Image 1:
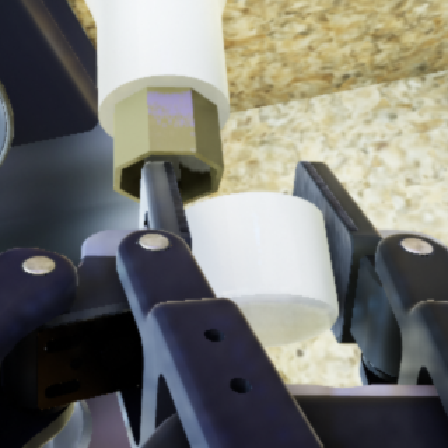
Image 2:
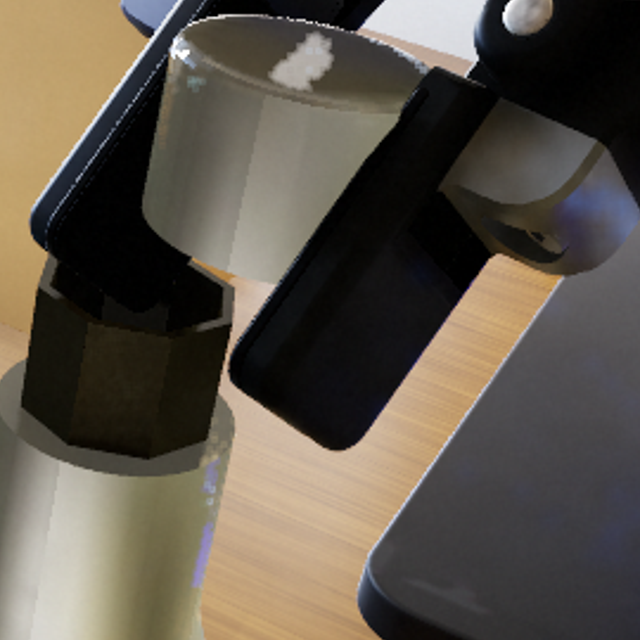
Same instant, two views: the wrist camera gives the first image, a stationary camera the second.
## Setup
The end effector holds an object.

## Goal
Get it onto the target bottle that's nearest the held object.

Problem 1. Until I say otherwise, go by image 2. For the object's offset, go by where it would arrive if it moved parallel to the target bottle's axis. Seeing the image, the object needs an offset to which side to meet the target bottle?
The left
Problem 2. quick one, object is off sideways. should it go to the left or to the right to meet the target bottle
to the left
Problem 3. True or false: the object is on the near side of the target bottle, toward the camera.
True
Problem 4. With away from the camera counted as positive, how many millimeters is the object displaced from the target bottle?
-6.2 mm
